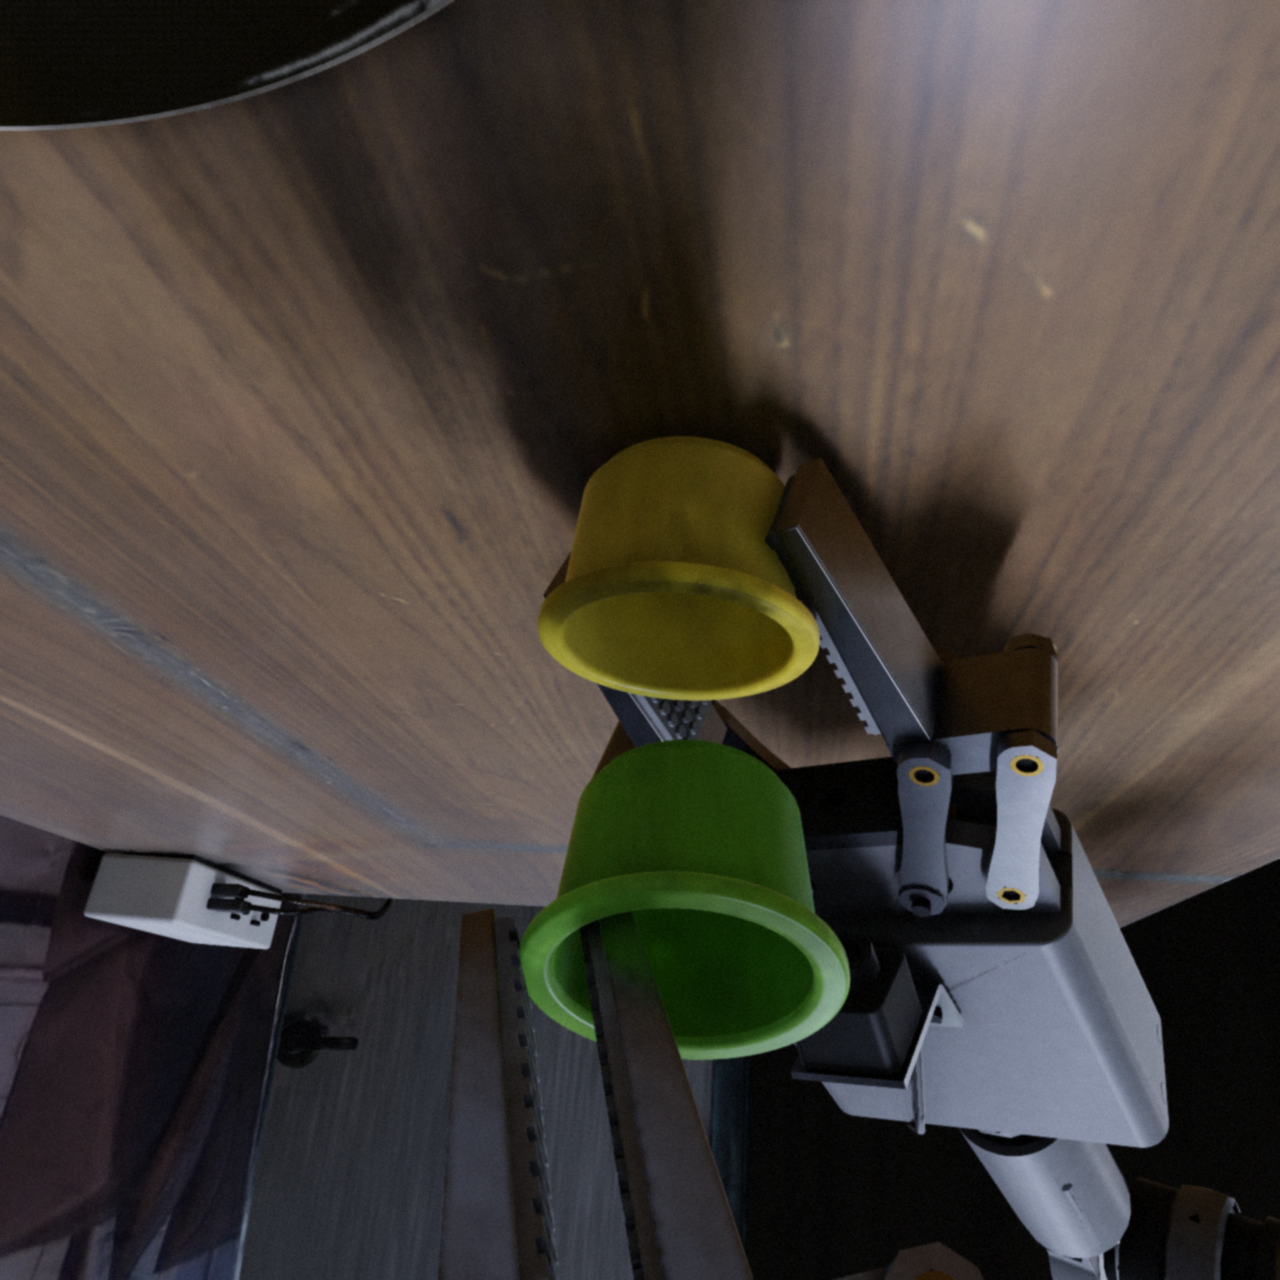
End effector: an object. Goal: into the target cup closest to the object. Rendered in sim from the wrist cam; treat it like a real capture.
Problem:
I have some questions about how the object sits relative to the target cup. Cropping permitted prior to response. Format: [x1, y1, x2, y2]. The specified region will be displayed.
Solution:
[400, 490, 970, 1060]
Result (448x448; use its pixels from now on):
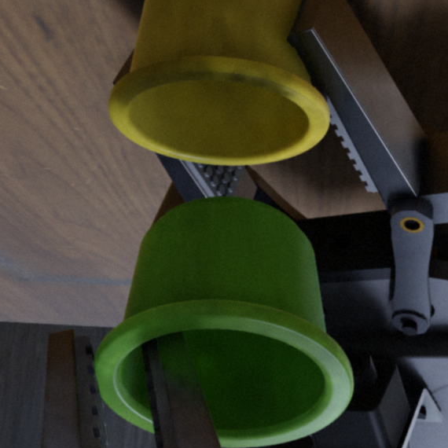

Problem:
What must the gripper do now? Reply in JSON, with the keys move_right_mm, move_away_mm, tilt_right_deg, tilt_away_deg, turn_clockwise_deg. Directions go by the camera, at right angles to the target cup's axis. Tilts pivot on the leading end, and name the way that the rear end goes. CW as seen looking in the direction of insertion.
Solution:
{"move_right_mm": -3.9, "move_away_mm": 0.1, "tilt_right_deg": 0, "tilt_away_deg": 24, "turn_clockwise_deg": 0}

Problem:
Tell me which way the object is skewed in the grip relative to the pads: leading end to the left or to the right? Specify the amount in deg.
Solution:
Right, 15 degrees
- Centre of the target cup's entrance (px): (216, 124)
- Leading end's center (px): (226, 249)
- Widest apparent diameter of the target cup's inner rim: 181 px
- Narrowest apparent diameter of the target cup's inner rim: 77 px
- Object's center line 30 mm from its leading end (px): (222, 369)
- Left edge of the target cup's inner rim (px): (126, 119)
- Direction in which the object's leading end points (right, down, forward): [0.07, -0.65, 0.75]
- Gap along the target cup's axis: 31.5 mm
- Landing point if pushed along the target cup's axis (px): (232, 125)
